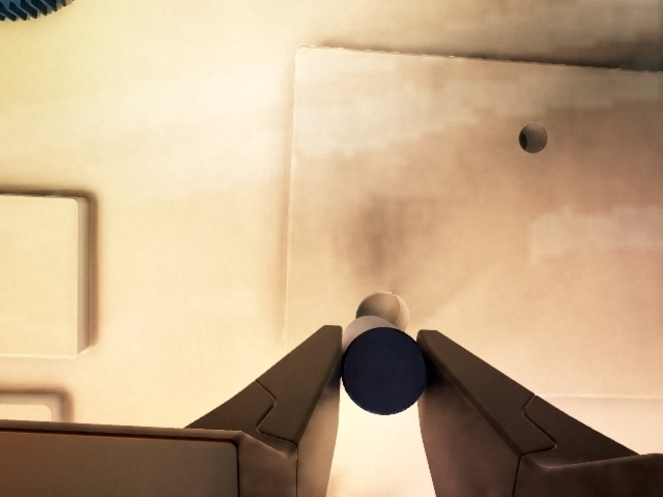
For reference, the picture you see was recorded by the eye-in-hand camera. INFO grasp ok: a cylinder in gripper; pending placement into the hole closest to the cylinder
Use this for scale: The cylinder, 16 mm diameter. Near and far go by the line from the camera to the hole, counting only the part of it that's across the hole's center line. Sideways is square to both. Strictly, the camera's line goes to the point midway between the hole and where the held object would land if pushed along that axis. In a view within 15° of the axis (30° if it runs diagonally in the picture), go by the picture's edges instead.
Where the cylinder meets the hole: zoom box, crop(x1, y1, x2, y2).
crop(250, 240, 490, 480)
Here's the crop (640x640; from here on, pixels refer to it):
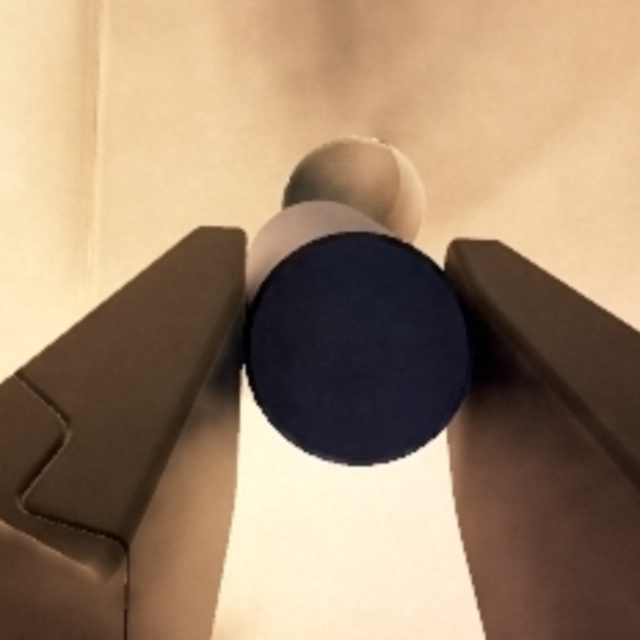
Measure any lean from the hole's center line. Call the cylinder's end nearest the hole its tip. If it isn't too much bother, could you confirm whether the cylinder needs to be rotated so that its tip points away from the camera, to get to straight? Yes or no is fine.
No
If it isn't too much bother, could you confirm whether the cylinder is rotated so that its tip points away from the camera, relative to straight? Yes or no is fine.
Yes
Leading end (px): [320, 277]
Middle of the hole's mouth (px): [353, 207]
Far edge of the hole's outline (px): [389, 266]
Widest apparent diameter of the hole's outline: 142 px
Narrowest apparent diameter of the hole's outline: 137 px
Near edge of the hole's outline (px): [317, 147]
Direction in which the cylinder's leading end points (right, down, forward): [0.02, 0.09, 1.00]
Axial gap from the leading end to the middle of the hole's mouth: 18.5 mm
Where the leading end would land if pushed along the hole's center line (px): [296, 232]
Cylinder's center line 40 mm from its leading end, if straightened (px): [398, 430]
